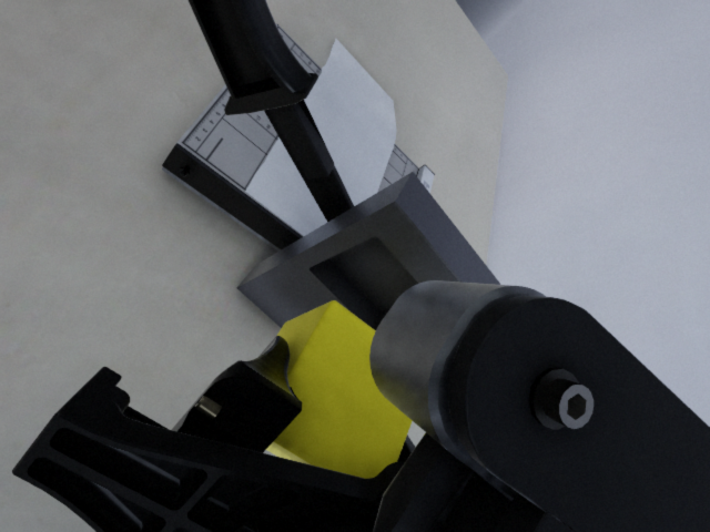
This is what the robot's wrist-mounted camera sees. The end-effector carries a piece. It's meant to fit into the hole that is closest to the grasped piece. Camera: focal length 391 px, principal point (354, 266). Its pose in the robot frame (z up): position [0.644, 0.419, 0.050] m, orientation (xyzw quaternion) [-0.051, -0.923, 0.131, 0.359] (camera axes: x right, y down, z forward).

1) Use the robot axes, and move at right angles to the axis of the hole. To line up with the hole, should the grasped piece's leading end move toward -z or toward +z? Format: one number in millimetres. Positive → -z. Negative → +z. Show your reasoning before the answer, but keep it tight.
Move to the right ≈ -3.7 mm, along [-0.60, 0.62, 0.50]
Move further from the camera ≈ 4.6 mm, along [-0.35, 0.36, -0.86]
z: -3.7 × 0.5 + 4.6 × -0.86 = -5.8 mm
Final answer: 5.8
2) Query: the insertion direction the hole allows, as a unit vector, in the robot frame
[-0.72, -0.70, 0.00]
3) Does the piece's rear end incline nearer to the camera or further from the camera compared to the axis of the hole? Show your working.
If it were straight, the piece would be seen about 61° from end-on
It's seen about 69° from end-on
Its rear end leans 69 - 61 = 8° further from the camera, so its leading end points nearer to the camera
Final answer: Further
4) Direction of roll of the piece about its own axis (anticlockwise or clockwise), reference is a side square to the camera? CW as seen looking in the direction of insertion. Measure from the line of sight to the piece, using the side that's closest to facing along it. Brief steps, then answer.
Across its leading end, its midline runs from (307, 310) to (395, 374)
Square to the camera, that would run from (301, 317) to (404, 371)
So it's rolled about 23° clockwise
Final answer: Clockwise
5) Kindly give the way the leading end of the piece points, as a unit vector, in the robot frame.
[-0.66, -0.74, 0.12]
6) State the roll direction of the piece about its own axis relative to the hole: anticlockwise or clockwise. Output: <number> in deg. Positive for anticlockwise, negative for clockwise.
8
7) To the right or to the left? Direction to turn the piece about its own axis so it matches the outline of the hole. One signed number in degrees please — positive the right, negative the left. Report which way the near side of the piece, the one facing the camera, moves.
8
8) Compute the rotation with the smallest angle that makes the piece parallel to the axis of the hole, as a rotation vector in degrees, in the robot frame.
[5, -5, -4]
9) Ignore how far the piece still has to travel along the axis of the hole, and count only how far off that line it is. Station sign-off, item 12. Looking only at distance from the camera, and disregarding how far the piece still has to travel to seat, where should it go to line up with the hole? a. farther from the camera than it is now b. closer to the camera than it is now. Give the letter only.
a
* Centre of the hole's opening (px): (373, 290)
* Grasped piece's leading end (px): (352, 343)
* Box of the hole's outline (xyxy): [307, 235, 445, 331]
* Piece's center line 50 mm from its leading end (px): (305, 437)
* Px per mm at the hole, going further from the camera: 1.0
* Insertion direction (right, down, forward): [0.40, -0.67, 0.63]
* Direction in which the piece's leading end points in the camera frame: [0.43, -0.75, 0.51]
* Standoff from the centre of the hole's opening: 40.9 mm
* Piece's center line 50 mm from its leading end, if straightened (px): (306, 434)
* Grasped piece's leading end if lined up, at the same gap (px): (344, 344)
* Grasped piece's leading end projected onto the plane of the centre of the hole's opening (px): (380, 288)
